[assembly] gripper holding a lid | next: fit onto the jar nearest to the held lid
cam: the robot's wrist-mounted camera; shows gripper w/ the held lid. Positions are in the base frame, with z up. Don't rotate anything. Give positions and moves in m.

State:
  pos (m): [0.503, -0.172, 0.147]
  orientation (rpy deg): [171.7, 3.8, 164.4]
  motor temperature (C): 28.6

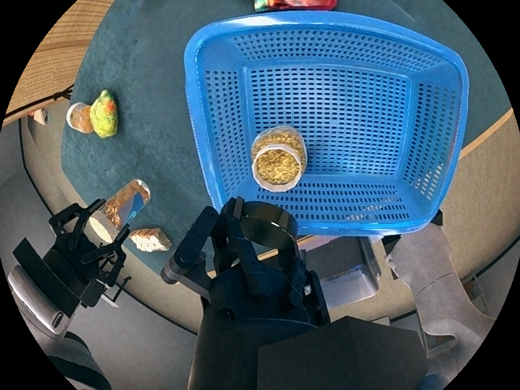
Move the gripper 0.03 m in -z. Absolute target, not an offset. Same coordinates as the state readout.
[0.503, -0.172, 0.117]
